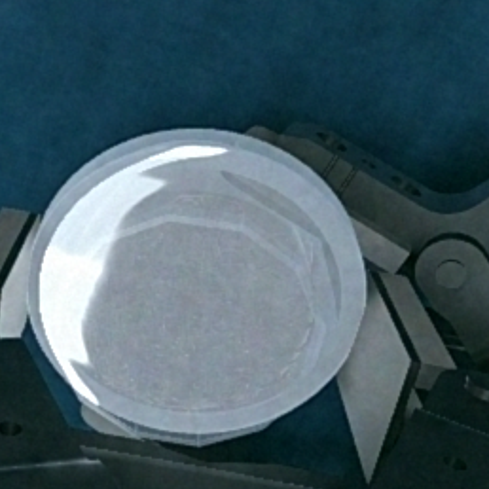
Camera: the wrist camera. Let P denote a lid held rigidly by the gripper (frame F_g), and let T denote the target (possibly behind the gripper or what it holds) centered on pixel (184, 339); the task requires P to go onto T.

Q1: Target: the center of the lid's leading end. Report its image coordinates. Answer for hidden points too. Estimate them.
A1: (192, 284)

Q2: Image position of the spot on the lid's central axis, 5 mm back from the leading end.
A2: (191, 298)

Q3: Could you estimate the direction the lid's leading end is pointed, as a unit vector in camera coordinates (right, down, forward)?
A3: [0.13, -0.52, 0.84]

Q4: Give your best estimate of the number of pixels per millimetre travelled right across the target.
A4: 5.1

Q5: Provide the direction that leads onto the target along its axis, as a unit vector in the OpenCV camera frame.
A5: [0.13, -0.50, 0.86]

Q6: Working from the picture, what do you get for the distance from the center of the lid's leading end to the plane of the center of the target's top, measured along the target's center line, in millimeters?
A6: 3.8 mm

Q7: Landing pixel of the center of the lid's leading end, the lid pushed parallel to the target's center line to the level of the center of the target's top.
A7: (193, 274)

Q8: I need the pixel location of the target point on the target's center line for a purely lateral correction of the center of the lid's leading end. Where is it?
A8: (184, 349)

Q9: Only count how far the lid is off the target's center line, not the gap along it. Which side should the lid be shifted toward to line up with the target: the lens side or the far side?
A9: the far side

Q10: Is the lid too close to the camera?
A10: Yes.

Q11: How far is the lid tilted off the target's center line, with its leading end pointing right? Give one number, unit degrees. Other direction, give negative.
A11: 0

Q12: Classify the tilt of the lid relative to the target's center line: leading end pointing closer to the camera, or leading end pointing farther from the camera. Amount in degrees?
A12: Closer, 1°
